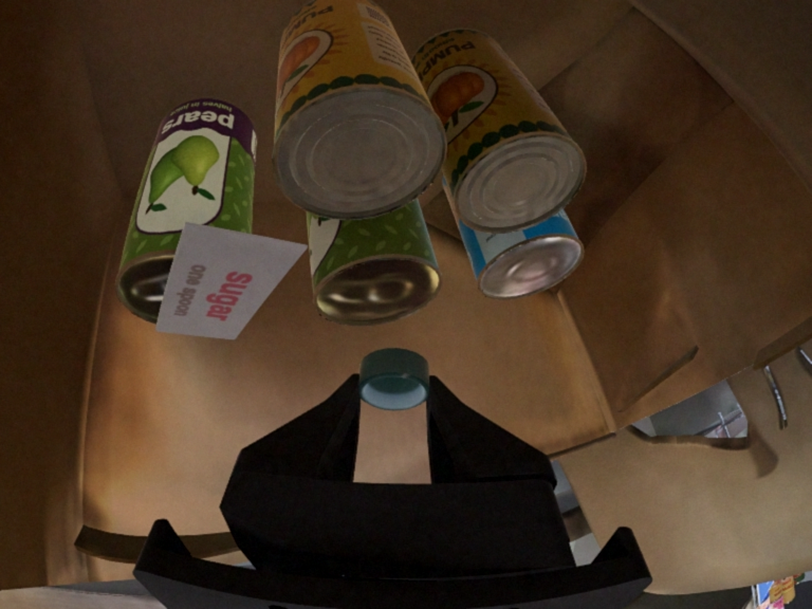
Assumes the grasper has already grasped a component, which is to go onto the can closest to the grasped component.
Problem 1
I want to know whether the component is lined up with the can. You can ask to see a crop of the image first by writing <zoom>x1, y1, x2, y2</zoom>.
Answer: <zoom>270, 230, 470, 430</zoom>
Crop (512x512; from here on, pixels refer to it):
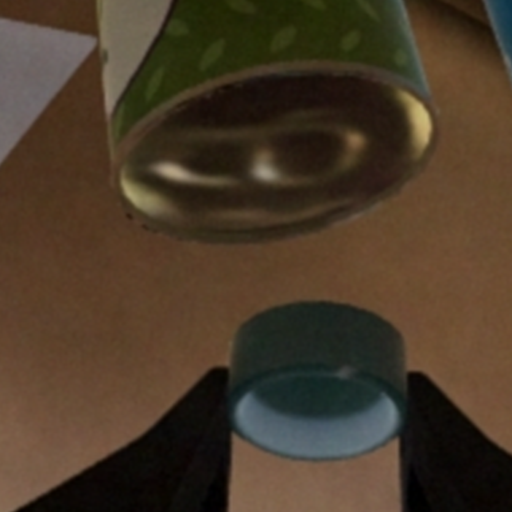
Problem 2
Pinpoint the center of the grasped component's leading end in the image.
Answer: (318, 355)
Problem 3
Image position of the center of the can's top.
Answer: (277, 160)
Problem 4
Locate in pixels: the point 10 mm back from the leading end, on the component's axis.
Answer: (317, 410)
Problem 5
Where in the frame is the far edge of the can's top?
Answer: (290, 227)
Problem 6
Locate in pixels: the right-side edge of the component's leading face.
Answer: (407, 350)
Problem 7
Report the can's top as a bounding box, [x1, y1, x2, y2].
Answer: [120, 66, 430, 233]
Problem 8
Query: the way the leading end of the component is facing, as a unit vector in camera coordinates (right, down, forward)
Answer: [0.00, -0.72, 0.69]
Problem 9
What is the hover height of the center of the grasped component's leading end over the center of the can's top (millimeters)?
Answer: 35.3 mm
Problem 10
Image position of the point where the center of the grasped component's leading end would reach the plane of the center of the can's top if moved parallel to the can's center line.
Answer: (279, 160)
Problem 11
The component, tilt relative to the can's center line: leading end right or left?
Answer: right
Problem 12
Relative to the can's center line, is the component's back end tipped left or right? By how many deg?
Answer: left, 11°
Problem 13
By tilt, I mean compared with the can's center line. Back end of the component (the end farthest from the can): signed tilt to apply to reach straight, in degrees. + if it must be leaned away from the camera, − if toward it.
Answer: 17°
